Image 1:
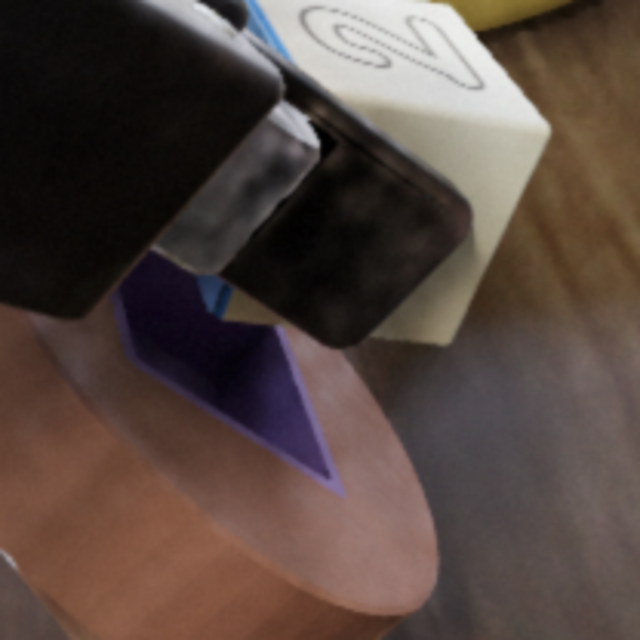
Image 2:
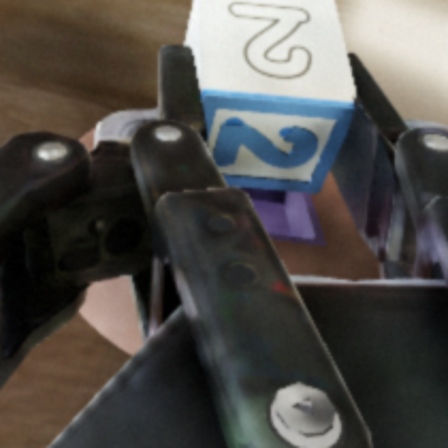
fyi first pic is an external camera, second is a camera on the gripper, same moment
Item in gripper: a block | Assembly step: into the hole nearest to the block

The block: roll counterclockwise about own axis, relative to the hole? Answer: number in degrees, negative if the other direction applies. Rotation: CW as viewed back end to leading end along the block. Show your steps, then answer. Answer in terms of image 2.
Across its leading end, its midline runs from (178, 124) to (309, 135)
Matched to the hole, that would run from (178, 120) to (310, 138)
So it's rolled about 4° counterclockwise
Answer: 4

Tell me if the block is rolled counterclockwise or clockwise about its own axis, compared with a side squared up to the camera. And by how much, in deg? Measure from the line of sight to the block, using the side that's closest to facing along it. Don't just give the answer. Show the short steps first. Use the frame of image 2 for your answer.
Across its leading end, its midline runs from (178, 124) to (309, 135)
Square to the camera, that would run from (181, 108) to (309, 152)
So it's rolled about 18° counterclockwise
Answer: 18 degrees counterclockwise

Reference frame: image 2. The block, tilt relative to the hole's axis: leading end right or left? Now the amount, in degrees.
4 degrees left

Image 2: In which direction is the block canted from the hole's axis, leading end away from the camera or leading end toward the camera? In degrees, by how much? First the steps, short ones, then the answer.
If it were straight, the block would be seen about 64° from end-on
It's seen about 39° from end-on
Its back end leans 64 - 39 = 25° toward the camera, so its leading end points away from the camera
Answer: 25 degrees away

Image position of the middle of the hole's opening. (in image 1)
(212, 340)

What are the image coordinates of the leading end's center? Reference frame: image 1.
(295, 260)

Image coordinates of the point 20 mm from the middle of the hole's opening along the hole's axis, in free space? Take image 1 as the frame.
(326, 232)

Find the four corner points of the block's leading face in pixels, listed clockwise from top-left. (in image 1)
(147, 177), (366, 208), (453, 350), (210, 323)

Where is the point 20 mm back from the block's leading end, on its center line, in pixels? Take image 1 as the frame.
(354, 119)

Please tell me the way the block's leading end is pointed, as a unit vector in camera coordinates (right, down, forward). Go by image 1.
[-0.28, 0.82, 0.50]

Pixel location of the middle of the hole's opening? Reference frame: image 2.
(235, 187)

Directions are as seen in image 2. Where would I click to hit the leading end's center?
(244, 129)

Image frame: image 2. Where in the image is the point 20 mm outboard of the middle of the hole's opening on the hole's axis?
(250, 108)

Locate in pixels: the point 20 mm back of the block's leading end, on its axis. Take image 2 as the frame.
(262, 71)

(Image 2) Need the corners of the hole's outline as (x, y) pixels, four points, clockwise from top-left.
(167, 143), (292, 160), (316, 239), (167, 219)

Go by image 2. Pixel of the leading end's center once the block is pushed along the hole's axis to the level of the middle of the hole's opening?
(233, 186)

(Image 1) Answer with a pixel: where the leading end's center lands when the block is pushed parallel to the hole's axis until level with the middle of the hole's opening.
(213, 338)

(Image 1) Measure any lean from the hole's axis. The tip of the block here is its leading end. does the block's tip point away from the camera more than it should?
yes

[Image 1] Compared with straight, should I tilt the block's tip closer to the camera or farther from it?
Closer to the camera.

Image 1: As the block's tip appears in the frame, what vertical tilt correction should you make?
Tip tilted up

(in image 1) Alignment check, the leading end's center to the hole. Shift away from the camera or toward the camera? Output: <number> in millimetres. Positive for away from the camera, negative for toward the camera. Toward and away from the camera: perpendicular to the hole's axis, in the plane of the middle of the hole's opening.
-0.4
